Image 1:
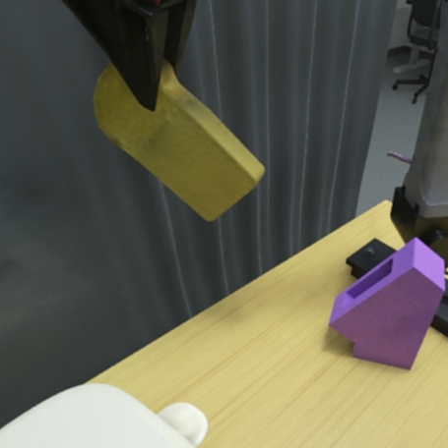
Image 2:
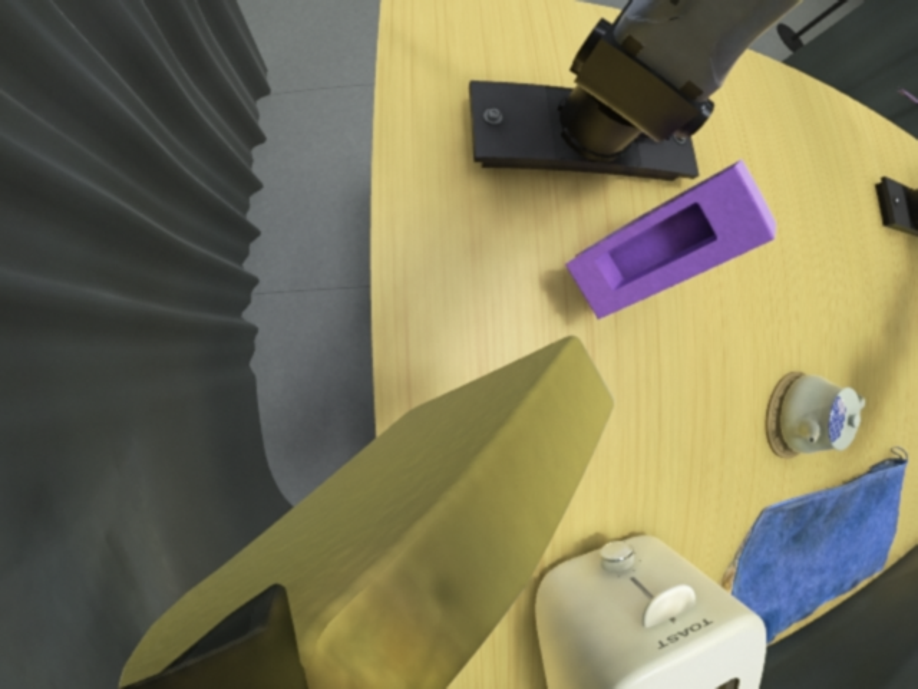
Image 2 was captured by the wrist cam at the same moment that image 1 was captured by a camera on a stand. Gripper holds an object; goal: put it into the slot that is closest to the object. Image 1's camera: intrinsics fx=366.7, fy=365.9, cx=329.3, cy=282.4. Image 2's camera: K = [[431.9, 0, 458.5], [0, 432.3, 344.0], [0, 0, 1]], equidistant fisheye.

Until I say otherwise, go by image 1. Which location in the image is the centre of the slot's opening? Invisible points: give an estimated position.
(366, 283)
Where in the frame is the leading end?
(237, 198)
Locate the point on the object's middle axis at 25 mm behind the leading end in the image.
(217, 179)
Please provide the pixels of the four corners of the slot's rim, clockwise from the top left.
(345, 292), (393, 257), (391, 272), (341, 307)
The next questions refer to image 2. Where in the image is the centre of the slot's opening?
(652, 249)
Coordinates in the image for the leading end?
(500, 404)
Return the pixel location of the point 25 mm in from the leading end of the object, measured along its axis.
(463, 446)
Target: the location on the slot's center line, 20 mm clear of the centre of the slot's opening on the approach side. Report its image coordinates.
(643, 258)
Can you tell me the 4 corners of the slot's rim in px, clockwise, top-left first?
(593, 259), (697, 201), (718, 239), (612, 291)
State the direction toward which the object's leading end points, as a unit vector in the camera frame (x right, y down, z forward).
[0.51, -0.40, 0.76]
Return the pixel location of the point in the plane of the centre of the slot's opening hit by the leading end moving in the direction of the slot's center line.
(649, 258)
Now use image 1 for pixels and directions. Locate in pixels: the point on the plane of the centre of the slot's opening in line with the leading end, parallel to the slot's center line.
(362, 288)
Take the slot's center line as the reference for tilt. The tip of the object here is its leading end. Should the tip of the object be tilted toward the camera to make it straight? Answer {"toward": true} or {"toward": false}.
{"toward": true}
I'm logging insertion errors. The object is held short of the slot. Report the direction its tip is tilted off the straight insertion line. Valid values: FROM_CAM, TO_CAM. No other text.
FROM_CAM
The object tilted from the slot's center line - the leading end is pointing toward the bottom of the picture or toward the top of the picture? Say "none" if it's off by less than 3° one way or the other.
down
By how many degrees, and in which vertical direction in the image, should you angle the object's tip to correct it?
8° up
